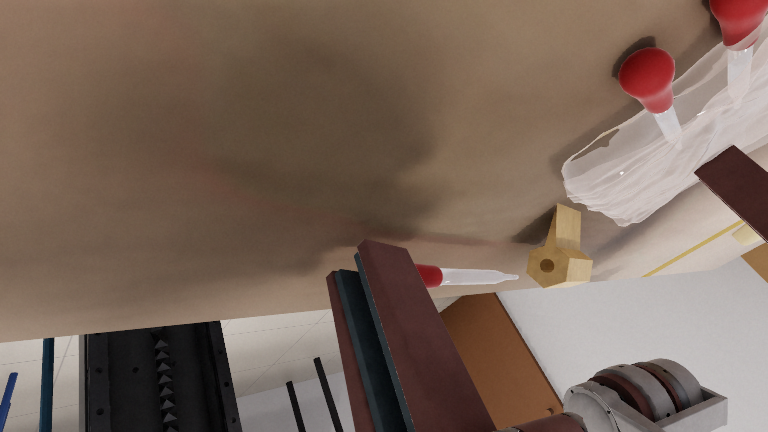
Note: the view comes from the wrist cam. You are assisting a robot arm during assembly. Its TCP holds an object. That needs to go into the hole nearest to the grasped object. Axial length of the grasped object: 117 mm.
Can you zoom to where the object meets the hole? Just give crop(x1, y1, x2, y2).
crop(470, 210, 580, 320)
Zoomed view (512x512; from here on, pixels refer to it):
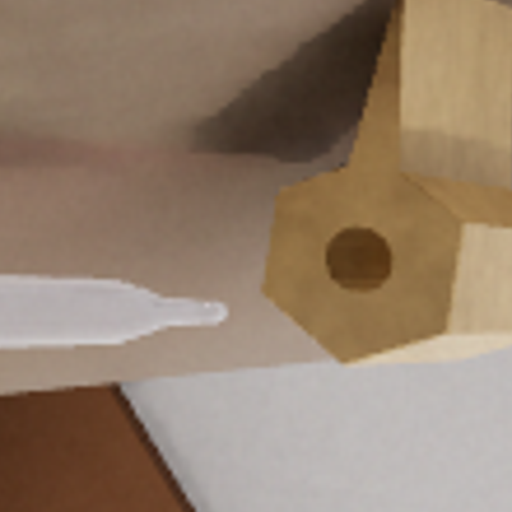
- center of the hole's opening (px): [358, 259]
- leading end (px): [216, 312]
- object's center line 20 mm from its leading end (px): [139, 311]
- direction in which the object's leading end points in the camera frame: [0.68, 0.12, 0.72]
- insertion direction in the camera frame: [0.68, 0.11, 0.72]
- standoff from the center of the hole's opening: 0.0014 m
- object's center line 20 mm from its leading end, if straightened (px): [139, 312]
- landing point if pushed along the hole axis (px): [221, 312]

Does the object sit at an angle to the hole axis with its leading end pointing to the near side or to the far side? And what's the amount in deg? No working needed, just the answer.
0 deg

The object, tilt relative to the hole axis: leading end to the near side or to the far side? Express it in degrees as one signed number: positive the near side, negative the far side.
0

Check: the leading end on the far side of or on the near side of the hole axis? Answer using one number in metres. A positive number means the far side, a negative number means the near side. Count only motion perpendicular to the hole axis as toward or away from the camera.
0.0165

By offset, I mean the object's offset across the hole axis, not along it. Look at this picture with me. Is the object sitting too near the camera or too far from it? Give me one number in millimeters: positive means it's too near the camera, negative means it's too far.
-16.5 mm
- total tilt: 0 deg
